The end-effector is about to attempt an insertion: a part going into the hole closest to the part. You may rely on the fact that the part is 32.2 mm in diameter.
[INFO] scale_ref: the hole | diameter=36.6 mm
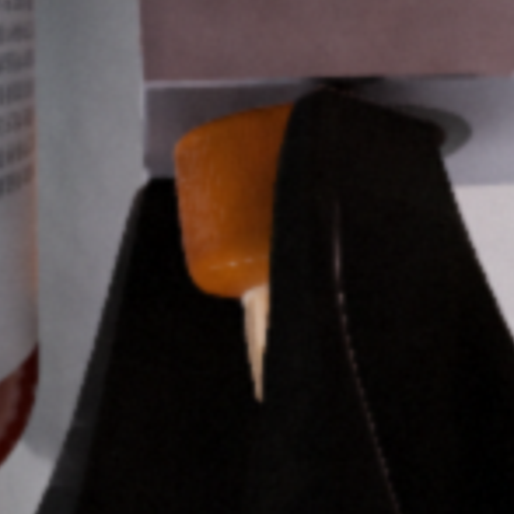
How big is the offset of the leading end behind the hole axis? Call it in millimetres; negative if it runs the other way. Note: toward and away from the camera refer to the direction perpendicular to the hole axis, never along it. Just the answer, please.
-11.7

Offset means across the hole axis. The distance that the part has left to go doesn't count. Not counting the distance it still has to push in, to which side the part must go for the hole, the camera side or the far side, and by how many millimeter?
To the far side, 11.7 mm.
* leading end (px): (284, 140)
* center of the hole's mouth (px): (332, 151)
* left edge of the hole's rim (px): (217, 162)
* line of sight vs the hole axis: 74°
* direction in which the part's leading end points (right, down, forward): [-0.13, -0.94, 0.31]
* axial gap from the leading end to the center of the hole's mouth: 1.0 mm
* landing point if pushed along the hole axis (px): (284, 133)
